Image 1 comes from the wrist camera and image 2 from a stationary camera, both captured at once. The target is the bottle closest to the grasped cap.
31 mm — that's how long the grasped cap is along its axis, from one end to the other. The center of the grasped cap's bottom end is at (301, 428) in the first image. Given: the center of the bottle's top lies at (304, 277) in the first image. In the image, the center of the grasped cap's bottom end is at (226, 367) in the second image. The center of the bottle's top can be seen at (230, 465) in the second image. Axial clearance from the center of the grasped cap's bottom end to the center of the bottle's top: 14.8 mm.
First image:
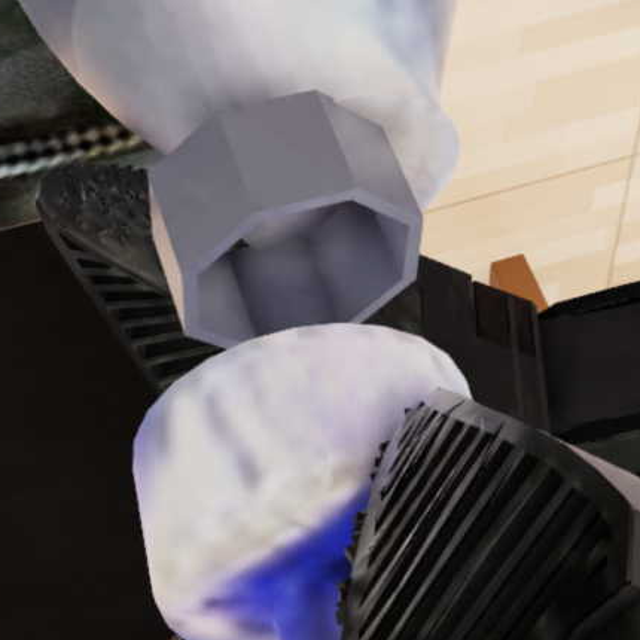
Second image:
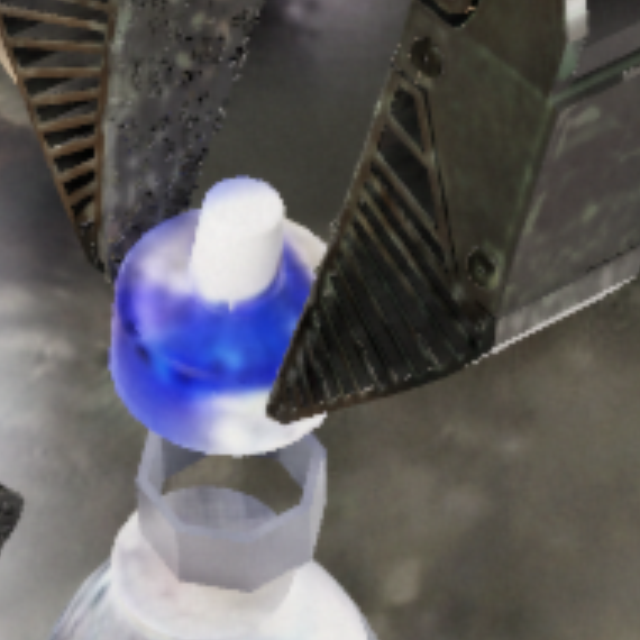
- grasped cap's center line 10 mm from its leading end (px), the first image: (325, 525)

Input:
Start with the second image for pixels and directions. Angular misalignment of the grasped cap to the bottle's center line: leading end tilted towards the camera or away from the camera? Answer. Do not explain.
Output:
towards

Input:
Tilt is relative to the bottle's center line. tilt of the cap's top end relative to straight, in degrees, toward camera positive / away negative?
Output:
-4.9°
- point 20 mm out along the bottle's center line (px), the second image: (226, 375)

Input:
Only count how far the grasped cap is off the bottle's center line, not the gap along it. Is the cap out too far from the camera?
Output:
Yes

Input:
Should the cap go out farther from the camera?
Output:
No
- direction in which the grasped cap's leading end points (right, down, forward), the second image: [-0.09, 0.63, 0.77]
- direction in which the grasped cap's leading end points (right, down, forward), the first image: [-0.22, -0.74, 0.64]
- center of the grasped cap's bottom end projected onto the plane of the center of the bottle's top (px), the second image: (229, 433)
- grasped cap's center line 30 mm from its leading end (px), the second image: (243, 210)
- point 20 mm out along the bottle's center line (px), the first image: (374, 457)
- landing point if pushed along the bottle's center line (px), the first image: (254, 296)

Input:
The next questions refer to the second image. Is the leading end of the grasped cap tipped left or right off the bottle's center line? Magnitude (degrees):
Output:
left, 5.5 deg

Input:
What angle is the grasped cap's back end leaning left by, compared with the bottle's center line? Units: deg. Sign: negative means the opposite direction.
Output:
-5.5

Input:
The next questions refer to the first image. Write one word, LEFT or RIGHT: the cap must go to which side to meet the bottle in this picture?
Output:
RIGHT

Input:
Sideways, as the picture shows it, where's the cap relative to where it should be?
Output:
Too far left
